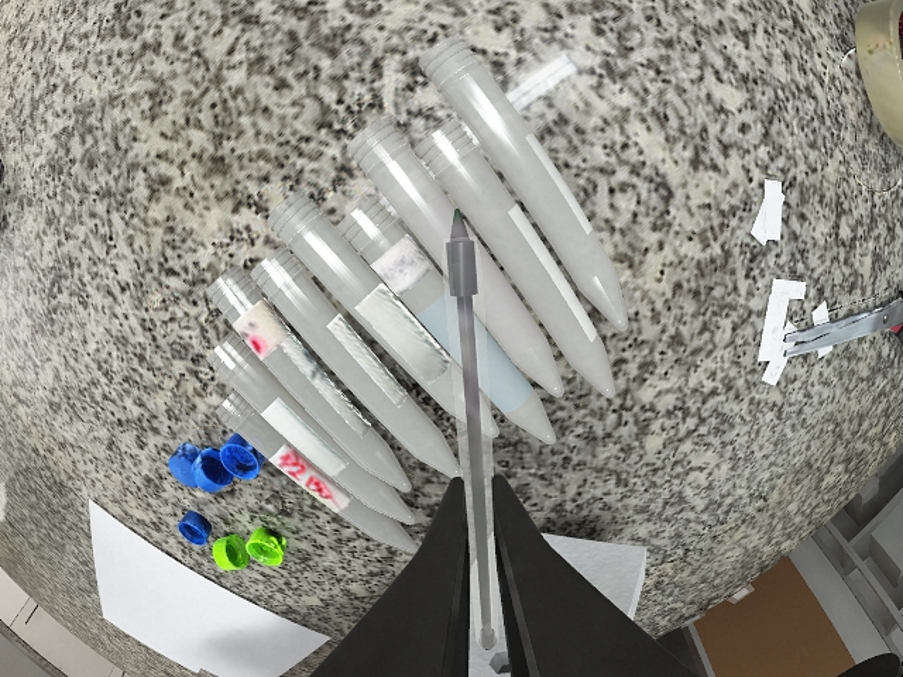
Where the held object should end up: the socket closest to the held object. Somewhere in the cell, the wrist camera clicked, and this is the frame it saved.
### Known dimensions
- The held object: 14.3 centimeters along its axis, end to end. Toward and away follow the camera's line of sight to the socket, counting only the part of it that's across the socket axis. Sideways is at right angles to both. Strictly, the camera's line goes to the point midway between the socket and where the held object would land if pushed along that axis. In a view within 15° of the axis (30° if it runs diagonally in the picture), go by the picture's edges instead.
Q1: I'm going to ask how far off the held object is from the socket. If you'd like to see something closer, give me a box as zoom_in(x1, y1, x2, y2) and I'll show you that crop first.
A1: zoom_in(380, 527, 530, 677)
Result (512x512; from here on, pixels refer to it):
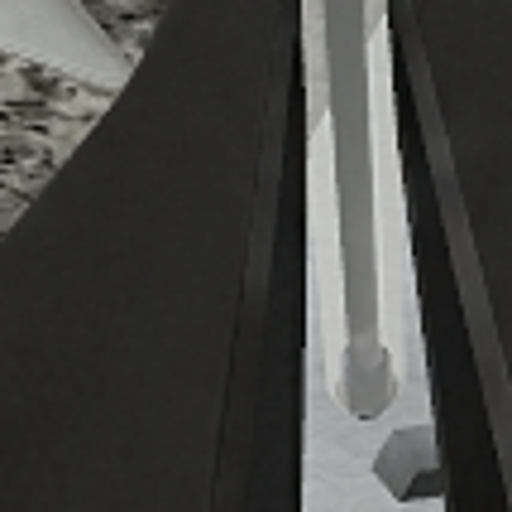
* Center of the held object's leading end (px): (366,397)
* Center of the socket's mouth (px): (420,462)
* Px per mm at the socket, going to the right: 8.8
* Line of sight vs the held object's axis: 31°
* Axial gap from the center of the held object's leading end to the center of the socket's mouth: 13.9 mm
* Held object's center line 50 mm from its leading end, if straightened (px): (236,156)
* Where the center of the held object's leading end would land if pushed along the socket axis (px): (392,443)
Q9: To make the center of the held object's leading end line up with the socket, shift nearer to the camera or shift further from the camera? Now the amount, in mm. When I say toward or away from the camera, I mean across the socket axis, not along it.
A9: Nearer, 4.0 mm
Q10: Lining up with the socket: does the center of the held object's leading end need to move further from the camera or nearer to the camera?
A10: Nearer
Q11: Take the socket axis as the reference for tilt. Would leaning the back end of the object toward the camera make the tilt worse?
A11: No
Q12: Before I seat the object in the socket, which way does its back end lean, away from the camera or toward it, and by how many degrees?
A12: Away from the camera, by 2 degrees.
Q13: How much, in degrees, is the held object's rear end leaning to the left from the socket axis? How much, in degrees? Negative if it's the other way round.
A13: -12
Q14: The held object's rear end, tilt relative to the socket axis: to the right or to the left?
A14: Right
